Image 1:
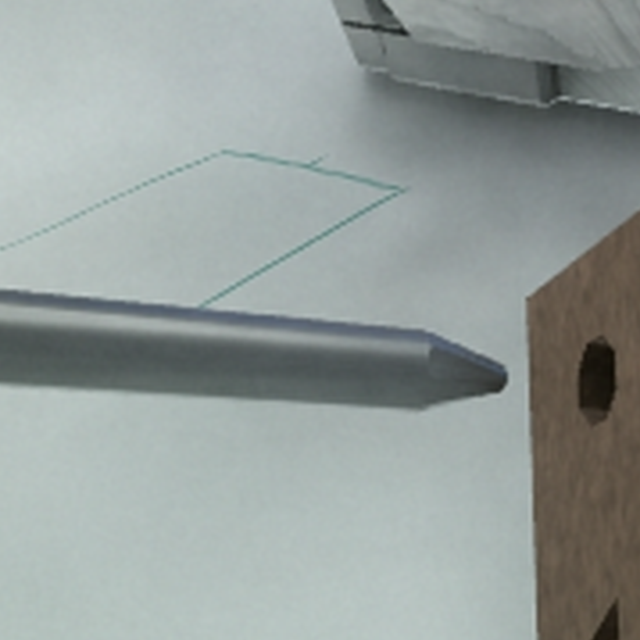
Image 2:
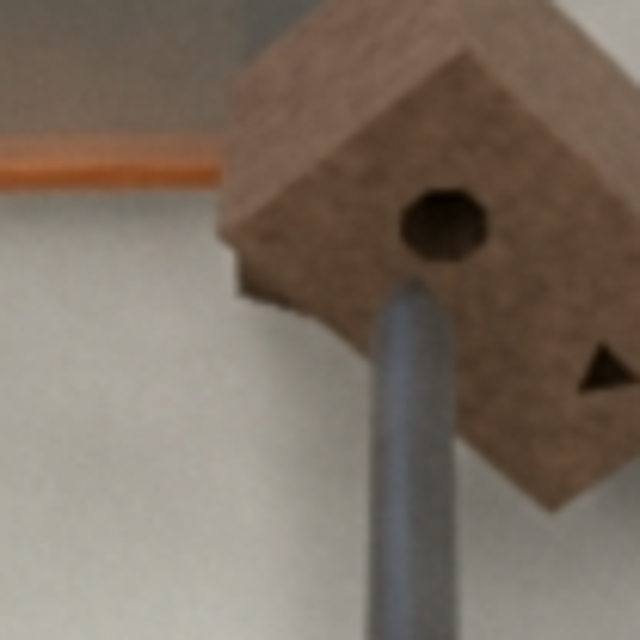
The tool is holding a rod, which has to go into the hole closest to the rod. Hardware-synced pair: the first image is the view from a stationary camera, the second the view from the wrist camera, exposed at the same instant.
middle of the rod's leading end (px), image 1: [505, 378]
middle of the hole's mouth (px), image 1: [596, 380]
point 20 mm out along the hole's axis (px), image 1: [342, 363]
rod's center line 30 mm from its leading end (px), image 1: [82, 344]
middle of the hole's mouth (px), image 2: [445, 226]
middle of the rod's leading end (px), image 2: [412, 286]
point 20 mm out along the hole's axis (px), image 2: [452, 365]
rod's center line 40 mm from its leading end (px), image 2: [411, 611]
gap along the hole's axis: 6.4 mm
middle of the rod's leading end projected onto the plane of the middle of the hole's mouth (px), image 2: [410, 243]
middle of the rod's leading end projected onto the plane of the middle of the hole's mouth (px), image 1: [579, 383]
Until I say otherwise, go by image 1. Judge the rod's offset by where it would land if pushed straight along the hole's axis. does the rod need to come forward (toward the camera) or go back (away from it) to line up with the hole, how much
forward, 3.2 mm
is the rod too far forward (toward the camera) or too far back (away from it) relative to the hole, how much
too far back, 3.2 mm
